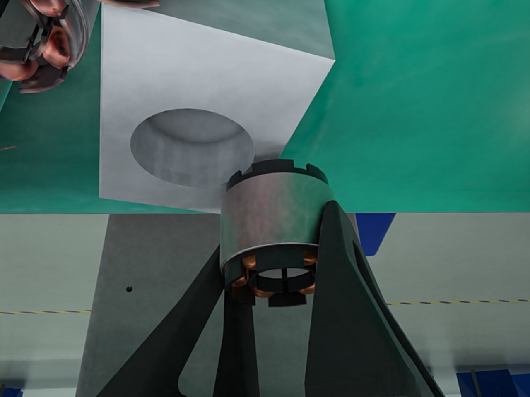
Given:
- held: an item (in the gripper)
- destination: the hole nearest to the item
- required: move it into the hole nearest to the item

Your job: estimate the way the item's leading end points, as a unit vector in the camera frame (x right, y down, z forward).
[-0.05, -0.85, 0.53]
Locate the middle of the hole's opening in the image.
(193, 152)
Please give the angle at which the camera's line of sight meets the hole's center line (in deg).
51°
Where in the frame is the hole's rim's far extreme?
(198, 186)
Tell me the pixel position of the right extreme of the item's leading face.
(327, 189)
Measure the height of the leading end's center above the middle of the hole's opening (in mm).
9.3 mm
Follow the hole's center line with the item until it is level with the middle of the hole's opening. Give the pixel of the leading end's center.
(275, 171)
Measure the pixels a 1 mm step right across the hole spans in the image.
2.7
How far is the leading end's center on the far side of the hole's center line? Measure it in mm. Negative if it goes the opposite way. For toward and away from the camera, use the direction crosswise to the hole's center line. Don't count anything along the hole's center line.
11.8
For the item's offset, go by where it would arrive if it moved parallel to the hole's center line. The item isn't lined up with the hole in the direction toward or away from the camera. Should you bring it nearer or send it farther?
Nearer
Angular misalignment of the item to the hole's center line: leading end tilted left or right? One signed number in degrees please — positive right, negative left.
0
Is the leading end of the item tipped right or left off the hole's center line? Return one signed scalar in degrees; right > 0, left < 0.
0
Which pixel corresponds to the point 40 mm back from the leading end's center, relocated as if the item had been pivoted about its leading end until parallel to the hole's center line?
(283, 286)
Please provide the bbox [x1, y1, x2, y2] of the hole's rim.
[130, 108, 254, 186]
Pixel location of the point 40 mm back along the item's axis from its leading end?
(284, 286)
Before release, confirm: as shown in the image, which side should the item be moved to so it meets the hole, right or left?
Left
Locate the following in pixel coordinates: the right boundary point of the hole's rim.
(255, 152)
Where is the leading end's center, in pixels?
(277, 189)
